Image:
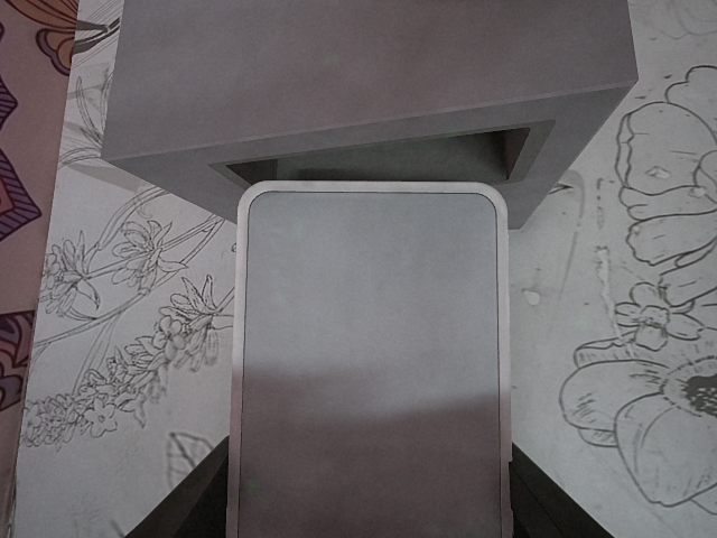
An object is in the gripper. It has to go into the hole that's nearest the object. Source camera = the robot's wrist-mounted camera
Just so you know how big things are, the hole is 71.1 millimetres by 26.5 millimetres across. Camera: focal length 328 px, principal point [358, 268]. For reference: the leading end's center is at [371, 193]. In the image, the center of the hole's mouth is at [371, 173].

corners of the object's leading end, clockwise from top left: [250, 179], [495, 181], [466, 204], [274, 203]
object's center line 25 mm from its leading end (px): [370, 282]
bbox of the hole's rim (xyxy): [223, 126, 531, 202]
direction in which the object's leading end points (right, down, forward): [0.01, -1.00, 0.07]
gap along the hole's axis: 3.1 mm
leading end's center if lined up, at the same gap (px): [371, 185]
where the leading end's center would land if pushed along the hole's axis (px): [371, 182]
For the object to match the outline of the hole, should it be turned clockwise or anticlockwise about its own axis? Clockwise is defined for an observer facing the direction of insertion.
anticlockwise
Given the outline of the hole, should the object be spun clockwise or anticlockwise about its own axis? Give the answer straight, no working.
anticlockwise
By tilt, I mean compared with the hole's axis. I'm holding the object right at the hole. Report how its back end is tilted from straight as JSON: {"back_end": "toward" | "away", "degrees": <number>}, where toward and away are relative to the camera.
{"back_end": "away", "degrees": 5}
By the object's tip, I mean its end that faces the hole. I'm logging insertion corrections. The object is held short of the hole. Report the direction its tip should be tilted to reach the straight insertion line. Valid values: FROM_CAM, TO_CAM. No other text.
FROM_CAM
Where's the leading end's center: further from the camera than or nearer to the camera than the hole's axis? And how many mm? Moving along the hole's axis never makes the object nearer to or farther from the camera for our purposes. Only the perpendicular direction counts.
5.6 mm further
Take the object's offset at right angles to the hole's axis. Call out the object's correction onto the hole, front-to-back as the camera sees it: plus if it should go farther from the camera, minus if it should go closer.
-5.6 mm
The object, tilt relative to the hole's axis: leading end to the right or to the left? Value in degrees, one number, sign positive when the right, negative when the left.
0
